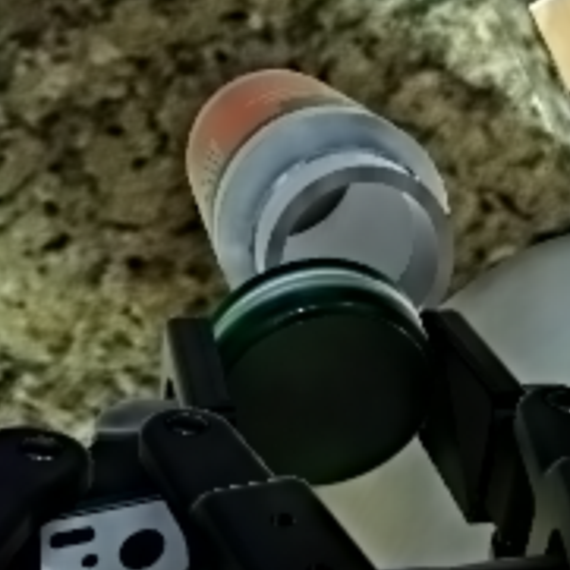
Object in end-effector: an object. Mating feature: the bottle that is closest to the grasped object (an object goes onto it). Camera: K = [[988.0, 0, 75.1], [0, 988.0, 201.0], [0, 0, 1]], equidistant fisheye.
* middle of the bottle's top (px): (361, 262)
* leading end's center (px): (309, 354)
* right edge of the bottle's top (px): (454, 262)
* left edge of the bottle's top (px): (263, 262)
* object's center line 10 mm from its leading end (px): (319, 390)
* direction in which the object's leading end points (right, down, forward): [0.02, -0.46, 0.89]
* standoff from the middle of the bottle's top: 17.6 mm
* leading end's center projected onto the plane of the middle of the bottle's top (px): (291, 318)
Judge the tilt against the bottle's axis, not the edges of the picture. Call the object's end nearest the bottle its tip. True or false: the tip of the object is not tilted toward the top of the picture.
False
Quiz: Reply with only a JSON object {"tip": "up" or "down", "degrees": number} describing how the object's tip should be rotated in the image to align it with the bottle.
{"tip": "down", "degrees": 13.7}
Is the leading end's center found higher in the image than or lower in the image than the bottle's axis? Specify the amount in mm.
lower, 11.1 mm
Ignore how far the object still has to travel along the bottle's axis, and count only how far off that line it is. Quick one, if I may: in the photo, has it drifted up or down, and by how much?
Down, 11.1 mm
